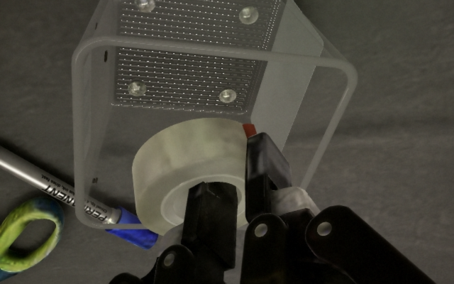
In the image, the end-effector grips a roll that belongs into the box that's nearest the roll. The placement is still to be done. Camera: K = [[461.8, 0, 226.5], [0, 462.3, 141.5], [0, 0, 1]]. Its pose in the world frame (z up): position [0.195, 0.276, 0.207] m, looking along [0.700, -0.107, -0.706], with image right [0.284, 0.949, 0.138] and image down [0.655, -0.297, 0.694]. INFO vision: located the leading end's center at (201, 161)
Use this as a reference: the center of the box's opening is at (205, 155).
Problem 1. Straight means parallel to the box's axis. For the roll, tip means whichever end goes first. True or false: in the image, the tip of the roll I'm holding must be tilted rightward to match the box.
True

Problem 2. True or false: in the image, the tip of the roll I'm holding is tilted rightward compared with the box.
False

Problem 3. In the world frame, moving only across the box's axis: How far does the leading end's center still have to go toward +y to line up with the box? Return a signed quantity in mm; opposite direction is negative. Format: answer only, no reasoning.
1.8

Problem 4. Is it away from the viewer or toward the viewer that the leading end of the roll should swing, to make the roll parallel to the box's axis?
away

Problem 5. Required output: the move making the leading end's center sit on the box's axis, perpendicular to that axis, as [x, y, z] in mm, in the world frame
[0.5, 1.8, 0.0]

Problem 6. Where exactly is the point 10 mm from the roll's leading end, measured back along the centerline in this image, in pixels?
(205, 181)

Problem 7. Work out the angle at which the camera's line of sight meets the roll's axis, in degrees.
53 deg

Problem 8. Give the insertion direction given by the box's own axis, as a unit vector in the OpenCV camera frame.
[-0.14, -0.69, 0.71]

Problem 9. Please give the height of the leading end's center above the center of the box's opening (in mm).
2.9 mm

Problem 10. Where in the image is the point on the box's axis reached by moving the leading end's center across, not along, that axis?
(206, 161)

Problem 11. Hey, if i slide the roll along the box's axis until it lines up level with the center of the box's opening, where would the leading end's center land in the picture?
(200, 156)

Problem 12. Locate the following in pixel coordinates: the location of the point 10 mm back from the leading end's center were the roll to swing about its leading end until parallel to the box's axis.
(203, 180)
